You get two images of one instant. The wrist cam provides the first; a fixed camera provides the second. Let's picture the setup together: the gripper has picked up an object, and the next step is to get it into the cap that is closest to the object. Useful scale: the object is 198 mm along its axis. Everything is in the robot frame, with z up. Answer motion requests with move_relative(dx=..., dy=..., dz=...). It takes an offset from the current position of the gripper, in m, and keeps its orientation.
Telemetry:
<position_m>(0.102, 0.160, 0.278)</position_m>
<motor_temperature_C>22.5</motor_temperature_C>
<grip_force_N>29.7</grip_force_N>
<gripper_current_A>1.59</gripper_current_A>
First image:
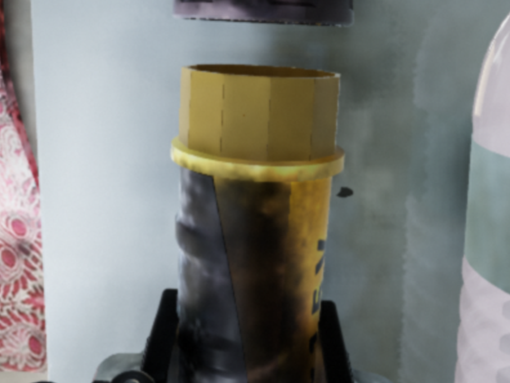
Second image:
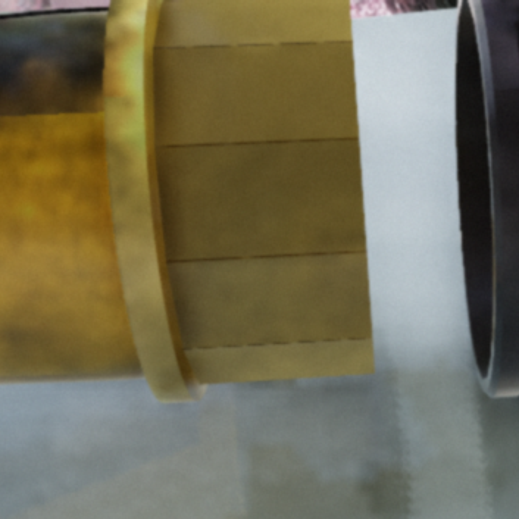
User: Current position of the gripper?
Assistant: (0.102, 0.160, 0.278)
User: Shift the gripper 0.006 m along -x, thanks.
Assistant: move_relative(dx=-0.006, dy=0.000, dz=0.000)
